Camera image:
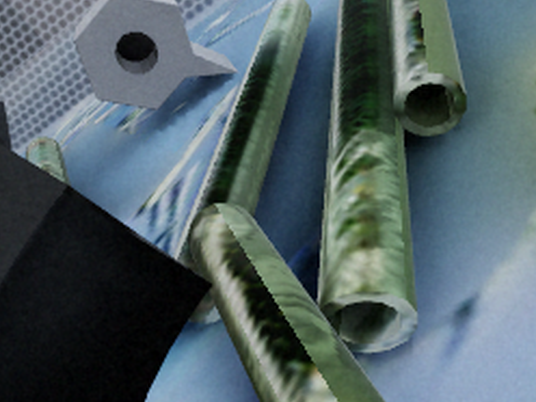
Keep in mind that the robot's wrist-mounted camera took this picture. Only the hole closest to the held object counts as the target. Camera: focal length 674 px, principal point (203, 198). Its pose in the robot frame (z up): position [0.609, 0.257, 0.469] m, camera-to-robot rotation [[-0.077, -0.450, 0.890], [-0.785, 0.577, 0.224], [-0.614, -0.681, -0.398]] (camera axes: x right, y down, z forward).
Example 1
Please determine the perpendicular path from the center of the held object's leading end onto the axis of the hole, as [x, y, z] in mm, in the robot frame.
[-0.3, 4.2, 23.0]
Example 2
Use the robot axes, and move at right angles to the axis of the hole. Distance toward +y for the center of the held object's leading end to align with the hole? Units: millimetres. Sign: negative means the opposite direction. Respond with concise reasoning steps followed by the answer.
Move to the right ≈ -17.6 mm, along [0.06, -0.78, -0.62]
Move toward the bottom of the picture ≈ -15.4 mm, along [-0.05, 0.62, -0.78]
y: -17.6 × -0.78 + -15.4 × 0.62 = 4.2 mm
Answer: +4.2
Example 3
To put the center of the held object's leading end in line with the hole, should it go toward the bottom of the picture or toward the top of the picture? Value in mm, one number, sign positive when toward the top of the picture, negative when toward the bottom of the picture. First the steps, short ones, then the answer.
Leading end at (222, 236), hole at (136, 53)
Gap along the axis ≈ 229.6 mm
Pushed straight in, it lands at (164, 76)
Its miss has a component of 23.8 px toward the bottom of the picture
Scale that way ≈ 1.54 px/mm
Offset = 23.8 / 1.54 = 15.5 mm
Answer: +15.5
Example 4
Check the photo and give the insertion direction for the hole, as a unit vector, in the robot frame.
[1.00, 0.08, 0.00]
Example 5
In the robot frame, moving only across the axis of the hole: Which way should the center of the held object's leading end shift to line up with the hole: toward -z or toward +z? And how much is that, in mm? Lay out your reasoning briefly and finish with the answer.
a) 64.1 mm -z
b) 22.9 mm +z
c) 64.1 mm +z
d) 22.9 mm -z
Move to the right ≈ -17.6 mm, along [0.06, -0.78, -0.62]
Move toward the bottom of the picture ≈ -15.4 mm, along [-0.05, 0.62, -0.78]
z: -17.6 × -0.62 + -15.4 × -0.78 = 22.9 mm
Answer: b
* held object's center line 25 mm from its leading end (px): (242, 269)
